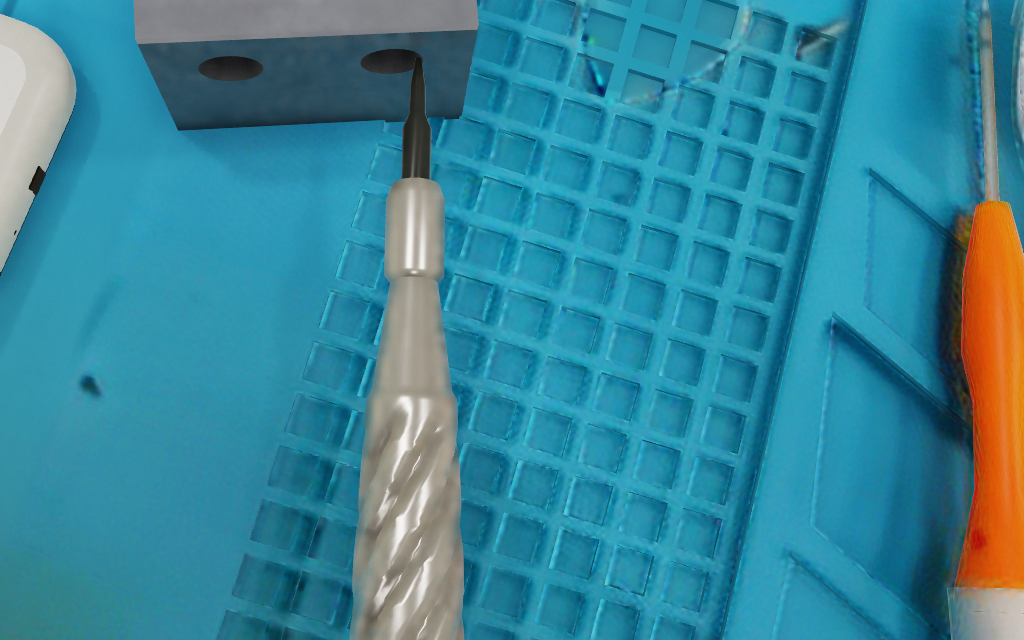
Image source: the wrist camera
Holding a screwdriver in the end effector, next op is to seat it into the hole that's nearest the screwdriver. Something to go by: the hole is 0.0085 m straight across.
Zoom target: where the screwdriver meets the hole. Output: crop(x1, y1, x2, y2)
crop(310, 0, 650, 340)
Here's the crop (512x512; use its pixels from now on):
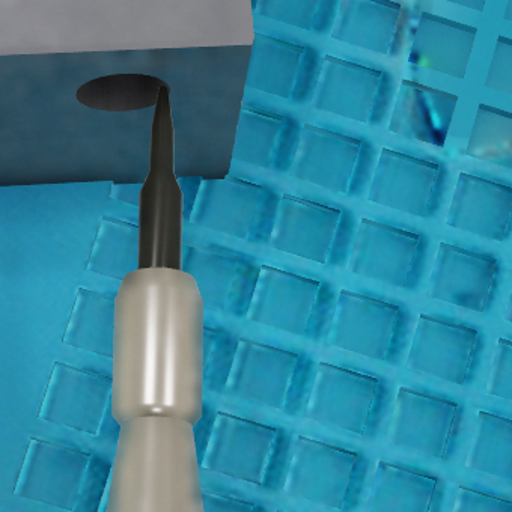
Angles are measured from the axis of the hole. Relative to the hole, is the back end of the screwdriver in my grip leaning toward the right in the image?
No
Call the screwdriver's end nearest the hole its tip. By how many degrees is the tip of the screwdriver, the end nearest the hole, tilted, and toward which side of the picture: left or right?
5° to the right
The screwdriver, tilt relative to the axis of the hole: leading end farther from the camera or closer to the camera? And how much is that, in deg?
farther, 3°
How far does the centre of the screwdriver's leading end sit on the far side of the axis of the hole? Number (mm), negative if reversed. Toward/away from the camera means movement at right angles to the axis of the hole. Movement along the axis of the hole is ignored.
-3
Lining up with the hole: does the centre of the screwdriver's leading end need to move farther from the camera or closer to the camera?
farther
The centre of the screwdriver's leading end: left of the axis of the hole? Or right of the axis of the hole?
right
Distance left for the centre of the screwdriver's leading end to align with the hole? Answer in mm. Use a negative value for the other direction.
+4
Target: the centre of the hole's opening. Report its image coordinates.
[123, 92]
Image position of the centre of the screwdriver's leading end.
[163, 88]
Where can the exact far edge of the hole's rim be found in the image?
[125, 110]
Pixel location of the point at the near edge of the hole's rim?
[121, 73]
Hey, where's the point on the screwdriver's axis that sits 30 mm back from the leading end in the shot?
[156, 414]
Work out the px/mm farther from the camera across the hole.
4.4
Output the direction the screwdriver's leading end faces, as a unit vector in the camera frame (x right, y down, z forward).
[0.00, -0.97, 0.24]
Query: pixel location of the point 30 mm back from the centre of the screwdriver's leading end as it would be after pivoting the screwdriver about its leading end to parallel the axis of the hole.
[190, 419]
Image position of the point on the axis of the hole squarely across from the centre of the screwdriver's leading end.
[124, 104]
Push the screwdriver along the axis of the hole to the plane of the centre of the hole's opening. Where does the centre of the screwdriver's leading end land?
[162, 76]
